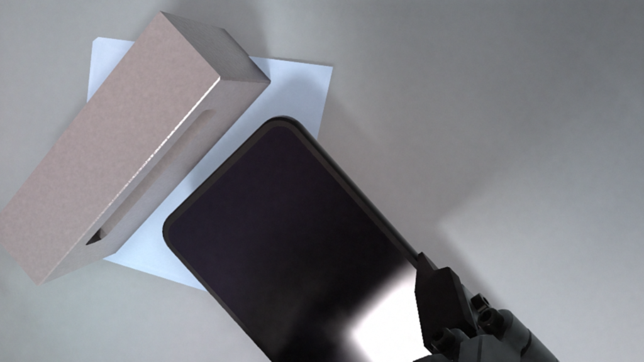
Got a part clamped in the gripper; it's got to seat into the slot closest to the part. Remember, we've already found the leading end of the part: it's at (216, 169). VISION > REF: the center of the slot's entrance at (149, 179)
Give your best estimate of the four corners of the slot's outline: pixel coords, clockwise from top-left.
(204, 109), (219, 109), (103, 239), (83, 246)
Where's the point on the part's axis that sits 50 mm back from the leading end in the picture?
(308, 271)
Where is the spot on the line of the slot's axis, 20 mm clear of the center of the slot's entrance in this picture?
(185, 219)
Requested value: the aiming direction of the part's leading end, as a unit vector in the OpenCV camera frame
[-0.67, -0.74, -0.01]
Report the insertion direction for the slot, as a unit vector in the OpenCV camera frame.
[-0.68, -0.73, 0.08]
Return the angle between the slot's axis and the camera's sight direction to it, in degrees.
73.6°
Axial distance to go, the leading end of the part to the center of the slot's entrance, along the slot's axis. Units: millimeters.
14 mm
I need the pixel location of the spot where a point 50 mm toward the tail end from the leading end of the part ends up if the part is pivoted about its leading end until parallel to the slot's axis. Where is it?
(309, 271)
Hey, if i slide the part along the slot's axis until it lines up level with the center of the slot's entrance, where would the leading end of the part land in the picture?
(191, 142)
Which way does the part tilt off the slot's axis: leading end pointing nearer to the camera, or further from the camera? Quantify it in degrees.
nearer, 5.1°
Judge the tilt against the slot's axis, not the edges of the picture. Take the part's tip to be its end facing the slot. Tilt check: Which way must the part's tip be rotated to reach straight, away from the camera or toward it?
The tip must be rotated 5.1° away from the camera.
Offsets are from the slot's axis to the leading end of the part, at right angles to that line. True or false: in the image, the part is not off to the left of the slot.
True
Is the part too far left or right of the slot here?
right
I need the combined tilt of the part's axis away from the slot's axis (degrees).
5.1°
